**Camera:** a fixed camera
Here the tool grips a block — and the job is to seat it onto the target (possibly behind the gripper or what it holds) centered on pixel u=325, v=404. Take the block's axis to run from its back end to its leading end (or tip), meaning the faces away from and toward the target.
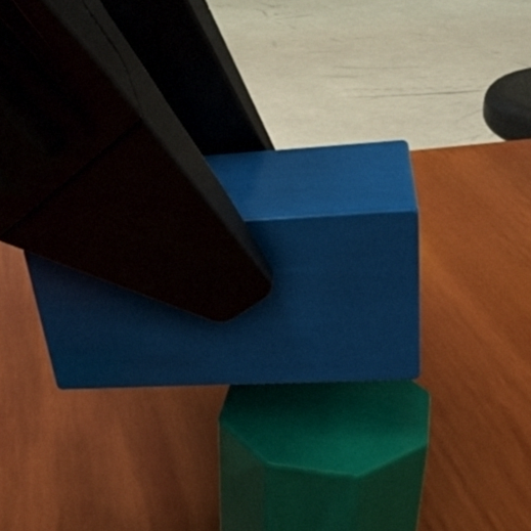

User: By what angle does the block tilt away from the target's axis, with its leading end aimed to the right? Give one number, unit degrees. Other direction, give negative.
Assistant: 6

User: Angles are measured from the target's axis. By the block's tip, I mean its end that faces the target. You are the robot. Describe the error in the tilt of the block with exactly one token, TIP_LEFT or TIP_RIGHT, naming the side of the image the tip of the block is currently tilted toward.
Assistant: TIP_RIGHT

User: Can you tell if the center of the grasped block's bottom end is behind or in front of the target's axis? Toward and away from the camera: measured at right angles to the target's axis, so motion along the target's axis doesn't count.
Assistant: Behind

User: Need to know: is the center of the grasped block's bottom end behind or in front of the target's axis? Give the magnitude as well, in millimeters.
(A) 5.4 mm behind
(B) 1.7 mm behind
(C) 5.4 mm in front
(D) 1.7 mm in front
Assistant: A
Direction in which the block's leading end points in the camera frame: [0.14, 0.85, 0.50]
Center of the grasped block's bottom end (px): [240, 340]

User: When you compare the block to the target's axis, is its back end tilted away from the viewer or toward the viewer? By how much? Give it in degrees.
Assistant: 1° away

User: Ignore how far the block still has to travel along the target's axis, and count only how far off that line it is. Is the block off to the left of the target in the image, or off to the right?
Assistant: It's off to the left.

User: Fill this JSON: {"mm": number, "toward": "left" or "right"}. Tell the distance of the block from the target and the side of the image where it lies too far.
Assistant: {"mm": 14.9, "toward": "left"}
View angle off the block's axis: 59°
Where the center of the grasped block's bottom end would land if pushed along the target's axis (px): [240, 383]
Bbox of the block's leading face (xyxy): [56, 293, 421, 391]
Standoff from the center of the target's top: 9.1 mm

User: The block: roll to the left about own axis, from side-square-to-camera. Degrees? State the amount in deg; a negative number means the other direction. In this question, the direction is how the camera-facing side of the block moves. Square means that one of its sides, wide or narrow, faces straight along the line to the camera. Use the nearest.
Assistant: 9
